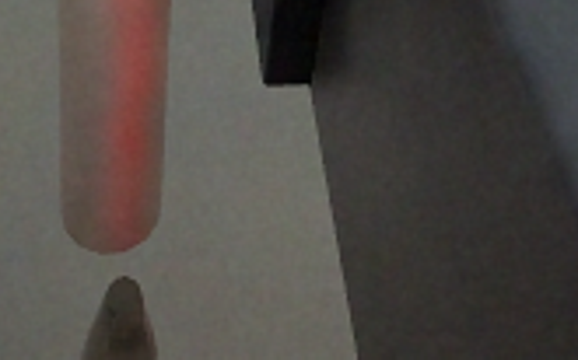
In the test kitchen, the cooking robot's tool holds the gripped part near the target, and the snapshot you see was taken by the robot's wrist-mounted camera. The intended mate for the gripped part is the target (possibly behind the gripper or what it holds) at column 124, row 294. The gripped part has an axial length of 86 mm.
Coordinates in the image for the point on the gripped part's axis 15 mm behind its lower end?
[112, 115]

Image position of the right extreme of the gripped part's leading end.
[162, 205]

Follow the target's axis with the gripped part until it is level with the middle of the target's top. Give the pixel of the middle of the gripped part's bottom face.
[110, 214]

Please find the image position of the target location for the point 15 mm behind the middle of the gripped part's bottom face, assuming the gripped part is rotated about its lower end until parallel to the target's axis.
[116, 125]

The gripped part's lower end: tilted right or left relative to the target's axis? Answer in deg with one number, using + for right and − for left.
2

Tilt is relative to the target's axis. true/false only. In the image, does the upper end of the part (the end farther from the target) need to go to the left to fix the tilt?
false

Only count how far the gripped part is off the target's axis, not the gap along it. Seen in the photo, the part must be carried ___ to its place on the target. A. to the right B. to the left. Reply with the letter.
A

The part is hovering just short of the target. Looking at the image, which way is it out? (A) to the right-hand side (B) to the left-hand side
B

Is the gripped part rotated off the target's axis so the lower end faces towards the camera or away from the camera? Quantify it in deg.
5° towards

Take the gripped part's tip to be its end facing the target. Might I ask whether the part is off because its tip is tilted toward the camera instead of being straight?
Yes

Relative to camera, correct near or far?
Near

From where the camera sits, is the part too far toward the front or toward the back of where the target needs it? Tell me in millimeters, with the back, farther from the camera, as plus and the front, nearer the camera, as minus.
+9.1 mm

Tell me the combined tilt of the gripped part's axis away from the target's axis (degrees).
5

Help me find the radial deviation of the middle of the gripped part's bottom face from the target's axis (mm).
9.4
